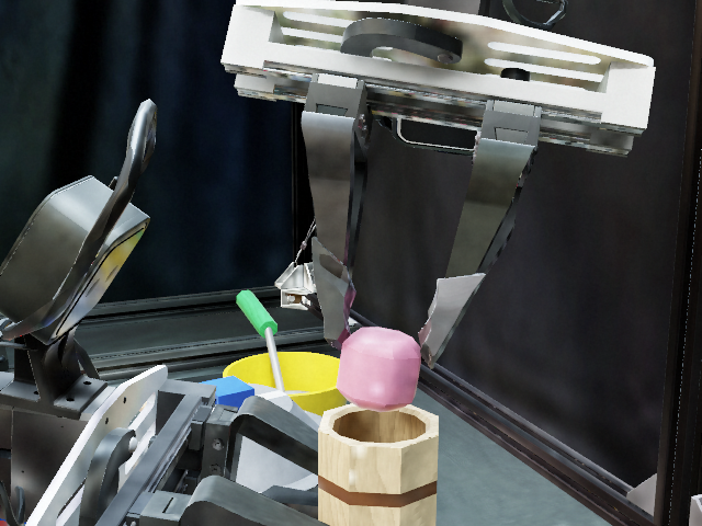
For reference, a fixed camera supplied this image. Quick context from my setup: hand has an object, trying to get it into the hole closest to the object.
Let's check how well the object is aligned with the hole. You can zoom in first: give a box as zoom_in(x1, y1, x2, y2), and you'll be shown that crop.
zoom_in(280, 290, 460, 470)
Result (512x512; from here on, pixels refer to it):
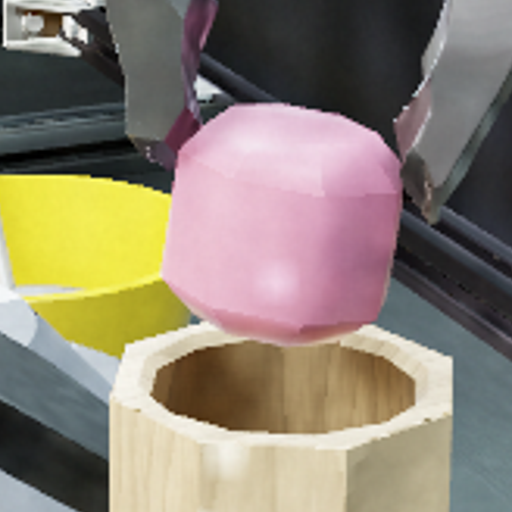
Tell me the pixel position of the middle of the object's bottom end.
(269, 319)
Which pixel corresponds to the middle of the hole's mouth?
(285, 377)
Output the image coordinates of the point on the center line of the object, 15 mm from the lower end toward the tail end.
(287, 203)
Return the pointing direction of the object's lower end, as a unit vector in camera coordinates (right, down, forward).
[-0.15, 0.97, 0.18]
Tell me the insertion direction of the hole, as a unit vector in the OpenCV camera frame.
[0.00, 0.97, 0.23]
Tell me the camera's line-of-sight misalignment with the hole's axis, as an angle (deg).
67.5
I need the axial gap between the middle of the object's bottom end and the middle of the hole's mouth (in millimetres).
8.5
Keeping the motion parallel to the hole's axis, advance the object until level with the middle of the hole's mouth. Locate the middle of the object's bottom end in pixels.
(268, 383)
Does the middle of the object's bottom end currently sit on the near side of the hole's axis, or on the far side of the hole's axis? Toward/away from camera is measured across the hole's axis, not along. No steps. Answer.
near side
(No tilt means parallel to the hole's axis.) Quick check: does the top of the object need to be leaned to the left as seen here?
Yes.
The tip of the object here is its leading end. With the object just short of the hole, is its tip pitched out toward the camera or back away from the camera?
Out toward the camera
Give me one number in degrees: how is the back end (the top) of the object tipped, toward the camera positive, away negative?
-2.9°
